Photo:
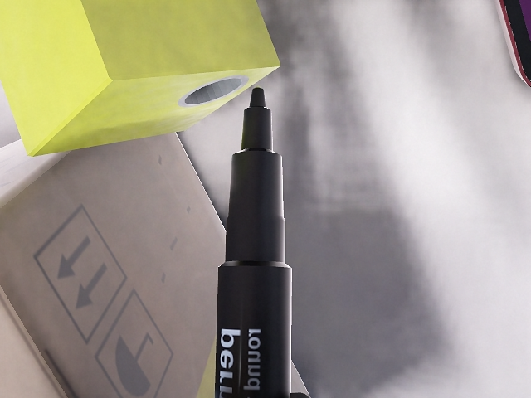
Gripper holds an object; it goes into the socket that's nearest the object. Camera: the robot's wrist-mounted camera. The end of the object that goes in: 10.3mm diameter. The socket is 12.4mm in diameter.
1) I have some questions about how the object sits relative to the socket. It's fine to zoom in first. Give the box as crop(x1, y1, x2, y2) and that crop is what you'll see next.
crop(160, 30, 440, 310)
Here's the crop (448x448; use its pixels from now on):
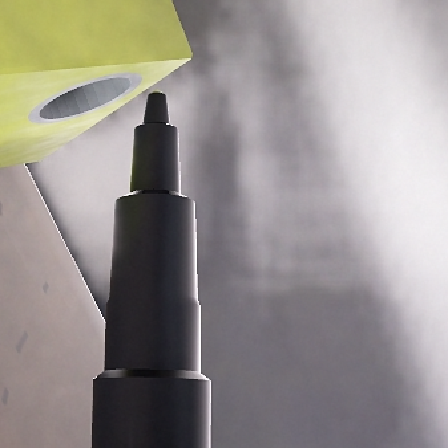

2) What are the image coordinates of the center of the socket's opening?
(85, 98)

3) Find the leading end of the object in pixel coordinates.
(157, 88)

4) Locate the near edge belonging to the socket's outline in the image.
(79, 87)

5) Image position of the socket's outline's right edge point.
(131, 81)

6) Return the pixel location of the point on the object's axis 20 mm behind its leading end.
(154, 242)

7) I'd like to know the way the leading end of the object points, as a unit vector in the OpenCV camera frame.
[0.01, -0.99, 0.17]

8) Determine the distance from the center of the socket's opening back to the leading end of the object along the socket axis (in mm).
2.0 mm

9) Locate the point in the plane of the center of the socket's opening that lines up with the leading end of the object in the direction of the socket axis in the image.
(151, 74)

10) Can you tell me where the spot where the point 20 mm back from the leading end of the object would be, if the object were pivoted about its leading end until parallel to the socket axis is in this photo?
(213, 234)

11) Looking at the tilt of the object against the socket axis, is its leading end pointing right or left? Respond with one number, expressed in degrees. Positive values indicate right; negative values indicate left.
21

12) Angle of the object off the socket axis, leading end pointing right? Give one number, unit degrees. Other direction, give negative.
21

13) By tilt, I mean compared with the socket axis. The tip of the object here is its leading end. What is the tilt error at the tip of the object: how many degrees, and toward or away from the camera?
8° away from the camera

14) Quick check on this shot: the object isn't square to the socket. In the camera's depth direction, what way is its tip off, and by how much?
Away from the camera, 8°

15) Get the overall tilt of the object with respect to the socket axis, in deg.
22°
